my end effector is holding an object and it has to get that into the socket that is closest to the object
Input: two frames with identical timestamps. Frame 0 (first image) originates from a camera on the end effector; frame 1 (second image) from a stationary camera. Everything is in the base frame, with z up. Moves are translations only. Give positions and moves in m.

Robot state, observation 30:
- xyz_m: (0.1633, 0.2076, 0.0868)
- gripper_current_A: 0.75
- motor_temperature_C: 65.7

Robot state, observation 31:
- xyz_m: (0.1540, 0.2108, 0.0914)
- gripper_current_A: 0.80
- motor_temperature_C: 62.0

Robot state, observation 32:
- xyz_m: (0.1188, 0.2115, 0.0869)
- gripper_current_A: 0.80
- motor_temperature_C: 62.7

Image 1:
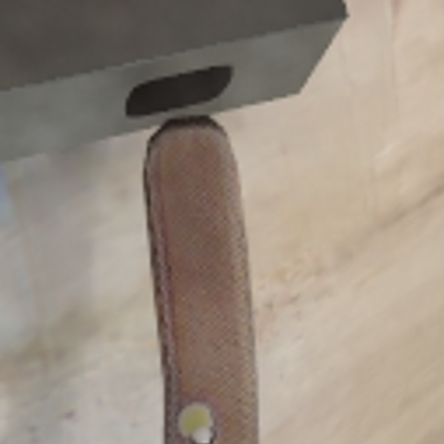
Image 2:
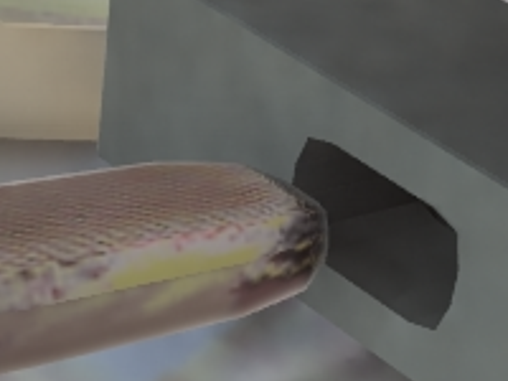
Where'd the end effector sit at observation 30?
(0.1633, 0.2076, 0.0868)
